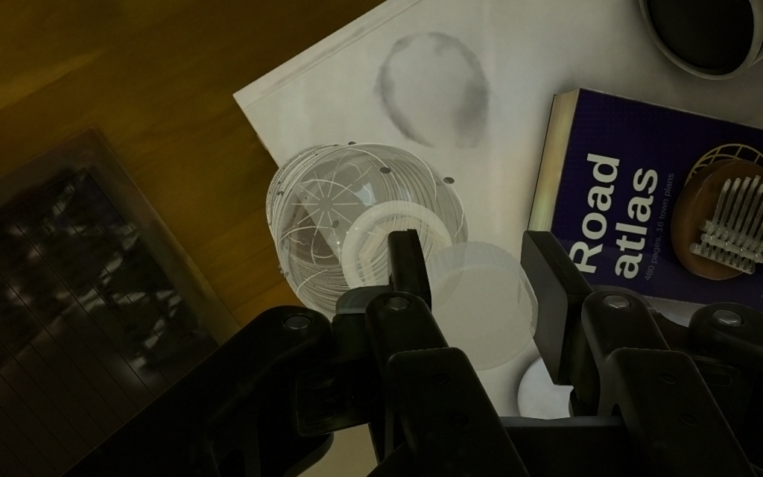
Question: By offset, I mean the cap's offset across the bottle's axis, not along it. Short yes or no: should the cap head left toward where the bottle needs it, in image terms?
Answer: Yes

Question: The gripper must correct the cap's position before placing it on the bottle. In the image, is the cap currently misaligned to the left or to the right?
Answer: To the right

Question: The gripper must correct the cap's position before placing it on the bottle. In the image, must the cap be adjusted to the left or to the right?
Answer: To the left

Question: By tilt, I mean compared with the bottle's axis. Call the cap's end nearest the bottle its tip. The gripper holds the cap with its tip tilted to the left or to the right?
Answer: The tip is tilted to the right.

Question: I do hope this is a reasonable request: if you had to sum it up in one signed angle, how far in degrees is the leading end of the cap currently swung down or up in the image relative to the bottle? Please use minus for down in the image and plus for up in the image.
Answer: +14°

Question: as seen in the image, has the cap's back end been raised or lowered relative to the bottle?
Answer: it's been lowered.

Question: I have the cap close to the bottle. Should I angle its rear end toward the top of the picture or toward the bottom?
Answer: Top

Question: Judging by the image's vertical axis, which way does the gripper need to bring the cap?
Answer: Up
